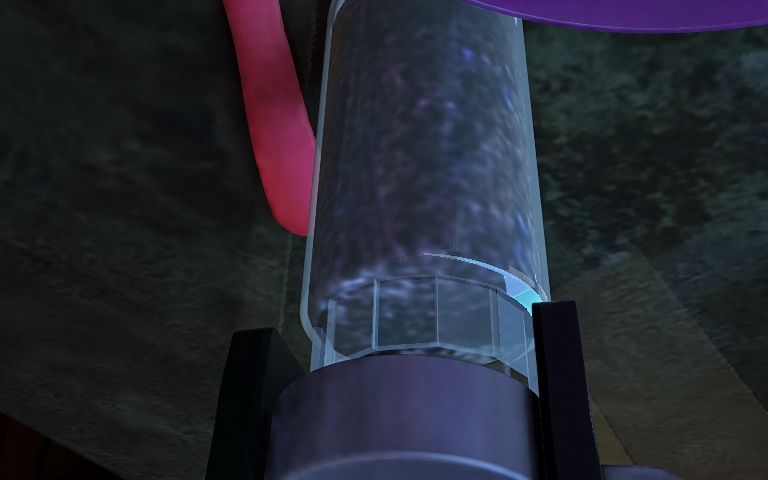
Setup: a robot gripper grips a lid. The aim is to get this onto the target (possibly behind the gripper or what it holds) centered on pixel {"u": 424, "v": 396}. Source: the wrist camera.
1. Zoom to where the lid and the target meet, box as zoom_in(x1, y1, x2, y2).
zoom_in(180, 50, 610, 480)
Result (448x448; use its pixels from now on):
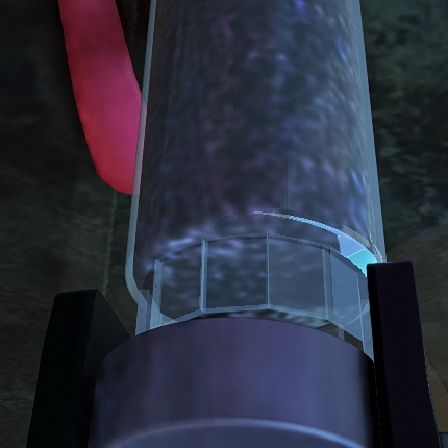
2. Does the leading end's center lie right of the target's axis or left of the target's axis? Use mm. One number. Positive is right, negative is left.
-2.3
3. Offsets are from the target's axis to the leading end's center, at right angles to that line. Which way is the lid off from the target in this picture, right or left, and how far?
Left, 2.3 mm
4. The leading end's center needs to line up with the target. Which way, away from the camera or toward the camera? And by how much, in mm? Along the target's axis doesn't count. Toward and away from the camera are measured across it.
Away, 0.4 mm
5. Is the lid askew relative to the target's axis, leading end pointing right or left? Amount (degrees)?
Right, 1 degree
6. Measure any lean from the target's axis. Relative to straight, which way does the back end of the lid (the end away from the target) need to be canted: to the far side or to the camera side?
Far side
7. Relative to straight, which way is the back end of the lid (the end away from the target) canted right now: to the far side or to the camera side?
Camera side
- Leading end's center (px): [239, 389]
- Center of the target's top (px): [255, 361]
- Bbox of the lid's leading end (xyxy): [97, 316, 384, 446]
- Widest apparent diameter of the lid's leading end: 287 px
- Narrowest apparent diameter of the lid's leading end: 130 px
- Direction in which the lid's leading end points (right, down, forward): [0.04, -0.78, 0.62]
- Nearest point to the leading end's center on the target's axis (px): [255, 391]
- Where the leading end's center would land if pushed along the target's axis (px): [240, 359]
